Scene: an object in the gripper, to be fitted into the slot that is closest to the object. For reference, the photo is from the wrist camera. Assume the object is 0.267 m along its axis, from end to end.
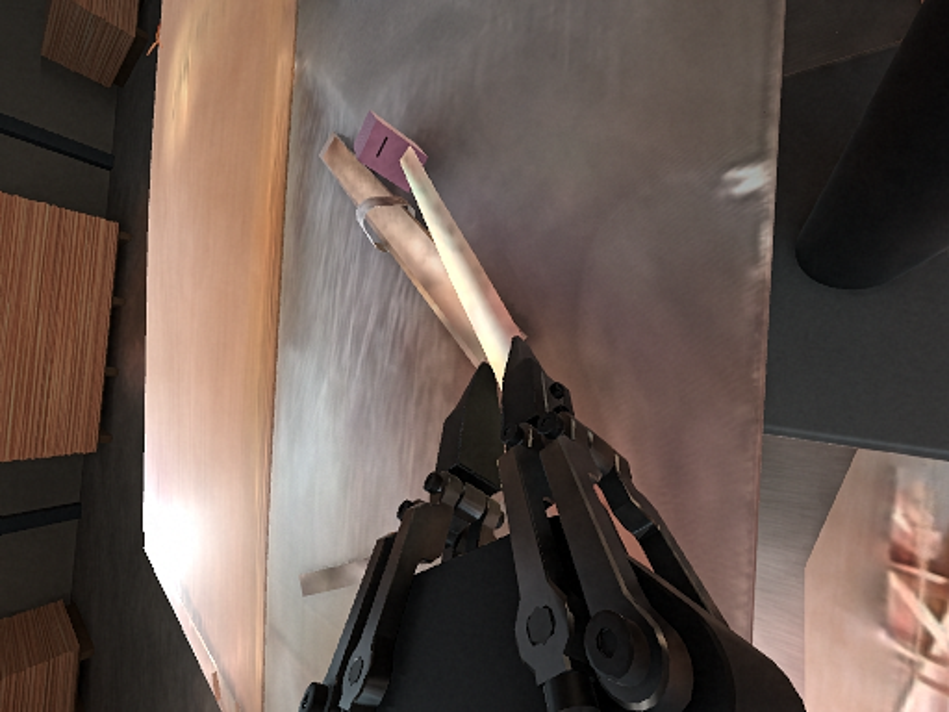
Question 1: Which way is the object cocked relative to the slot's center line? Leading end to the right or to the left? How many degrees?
5° left

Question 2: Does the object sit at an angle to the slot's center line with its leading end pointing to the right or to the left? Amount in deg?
5° left

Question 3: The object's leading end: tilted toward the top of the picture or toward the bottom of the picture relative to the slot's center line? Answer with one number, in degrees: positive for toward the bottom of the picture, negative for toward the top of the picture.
-19

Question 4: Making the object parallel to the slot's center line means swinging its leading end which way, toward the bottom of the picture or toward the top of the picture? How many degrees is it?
19° down
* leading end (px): (405, 153)
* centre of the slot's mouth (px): (381, 147)
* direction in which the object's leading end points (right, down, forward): [-0.37, -0.82, 0.44]
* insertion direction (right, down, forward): [-0.31, -0.63, 0.71]

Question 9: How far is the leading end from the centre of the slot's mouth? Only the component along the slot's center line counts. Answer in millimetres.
Unclear from nearly end-on: roughly 13 to 43 mm. A side view would settle it.
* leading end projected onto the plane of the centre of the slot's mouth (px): (399, 145)
